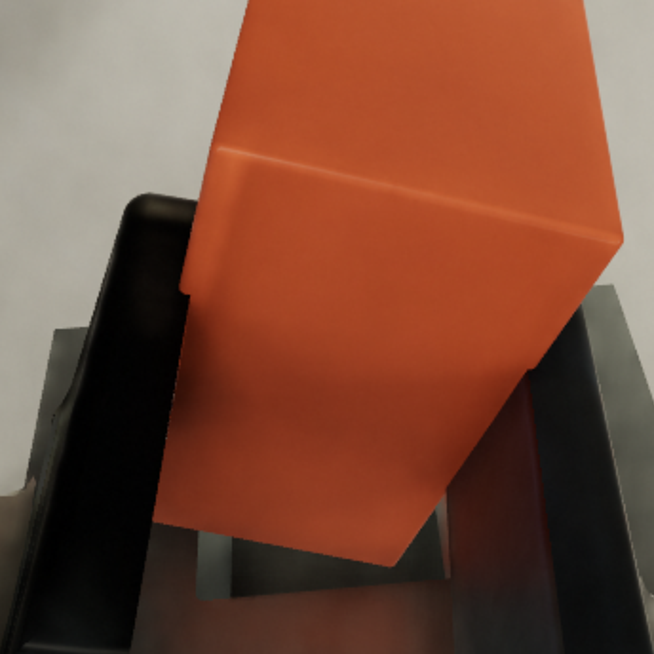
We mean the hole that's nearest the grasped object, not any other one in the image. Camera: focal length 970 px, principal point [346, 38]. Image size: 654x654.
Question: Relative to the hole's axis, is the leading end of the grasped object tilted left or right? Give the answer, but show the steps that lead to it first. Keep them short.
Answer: Leading end at [281, 415]
50 mm back along its center line: [397, 133]
If it were straight, that would be at [234, 102]
The difference has a component of 156.3 px right
At about 11.79 px/mm, that's 156.3 / 11.79 = 13.3 mm
Its back end leans asin(13.3 / 50) = 15° that way, so its leading end points left
So: left
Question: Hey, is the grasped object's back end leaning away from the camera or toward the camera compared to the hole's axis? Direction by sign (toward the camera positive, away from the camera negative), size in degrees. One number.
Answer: +5
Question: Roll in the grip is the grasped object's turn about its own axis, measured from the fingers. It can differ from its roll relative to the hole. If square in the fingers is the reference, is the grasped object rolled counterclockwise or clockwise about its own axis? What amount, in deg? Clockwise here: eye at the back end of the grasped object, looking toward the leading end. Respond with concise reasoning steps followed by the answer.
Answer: Across its leading end, its midline runs from [159, 390] to [400, 440]
Square in the fingers, that would run from [158, 396] to [400, 434]
So it's rolled about 3° clockwise
So: clockwise, 3°
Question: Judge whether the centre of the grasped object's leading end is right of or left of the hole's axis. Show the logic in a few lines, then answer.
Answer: Leading end at [281, 415], hole at [326, 456]
Gap along the axis ≈ 7.0 mm
Pushed straight in, it lands at [285, 446]
Its miss has a component of 38.7 px left
Scale that way ≈ 8.27 px/mm
Offset = 38.7 / 8.27 = 4.7 mm
So: left
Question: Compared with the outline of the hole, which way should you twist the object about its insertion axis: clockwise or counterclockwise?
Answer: Twist it counterclockwise.
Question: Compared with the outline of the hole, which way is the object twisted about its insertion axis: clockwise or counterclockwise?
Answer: It's twisted clockwise.
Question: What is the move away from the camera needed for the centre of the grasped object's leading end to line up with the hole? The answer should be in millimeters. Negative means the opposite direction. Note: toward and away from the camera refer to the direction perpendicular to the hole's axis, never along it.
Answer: -2.1
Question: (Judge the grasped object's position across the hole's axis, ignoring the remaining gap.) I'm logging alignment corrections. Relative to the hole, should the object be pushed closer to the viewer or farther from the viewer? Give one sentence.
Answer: It should be pushed closer to the viewer.
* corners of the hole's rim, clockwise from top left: [207, 357], [432, 338], [470, 576], [195, 601]
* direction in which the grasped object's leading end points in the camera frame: [-0.24, 0.73, 0.64]
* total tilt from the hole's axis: 16°
